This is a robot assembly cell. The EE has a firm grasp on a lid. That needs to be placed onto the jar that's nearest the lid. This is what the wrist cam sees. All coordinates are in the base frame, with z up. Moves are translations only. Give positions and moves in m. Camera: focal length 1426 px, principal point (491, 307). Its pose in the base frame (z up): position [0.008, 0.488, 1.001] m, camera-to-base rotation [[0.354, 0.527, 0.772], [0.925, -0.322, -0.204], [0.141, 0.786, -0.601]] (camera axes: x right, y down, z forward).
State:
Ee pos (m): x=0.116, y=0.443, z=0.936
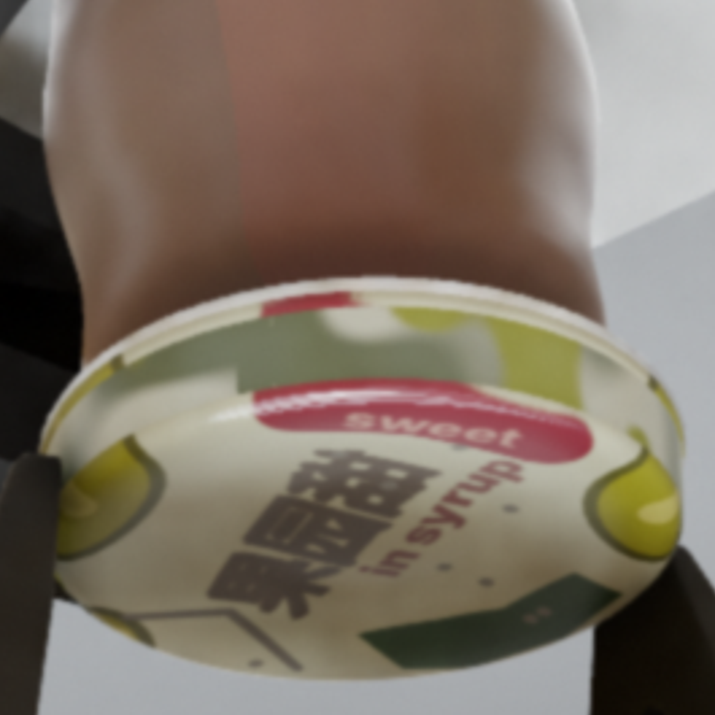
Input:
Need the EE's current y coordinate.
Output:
0.443

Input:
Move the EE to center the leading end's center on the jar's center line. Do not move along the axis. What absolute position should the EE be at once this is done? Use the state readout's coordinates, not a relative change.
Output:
x=0.121, y=0.440, z=0.936
